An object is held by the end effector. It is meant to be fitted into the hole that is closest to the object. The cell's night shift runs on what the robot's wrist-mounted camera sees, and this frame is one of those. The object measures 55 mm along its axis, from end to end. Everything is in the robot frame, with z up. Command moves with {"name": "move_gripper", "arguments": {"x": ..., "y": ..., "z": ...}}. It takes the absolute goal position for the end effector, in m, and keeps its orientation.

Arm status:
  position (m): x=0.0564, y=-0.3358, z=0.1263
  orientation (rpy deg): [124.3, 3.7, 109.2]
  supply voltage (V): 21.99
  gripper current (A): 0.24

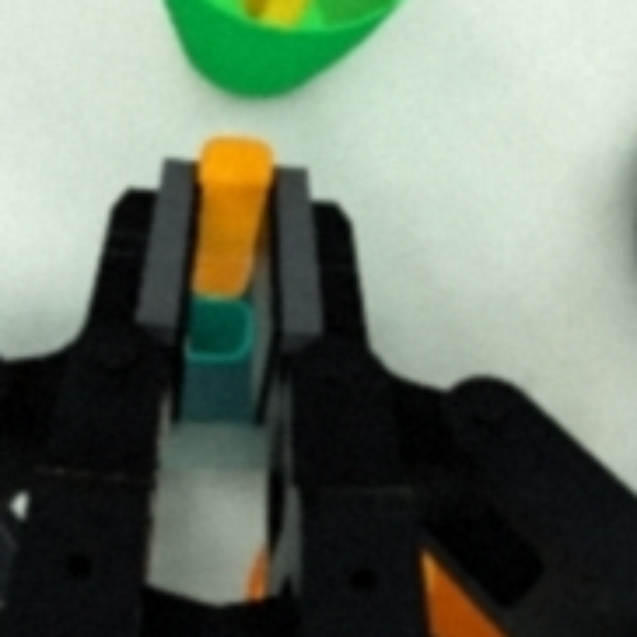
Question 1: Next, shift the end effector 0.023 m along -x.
{"name": "move_gripper", "arguments": {"x": 0.0334, "y": -0.3358, "z": 0.1263}}
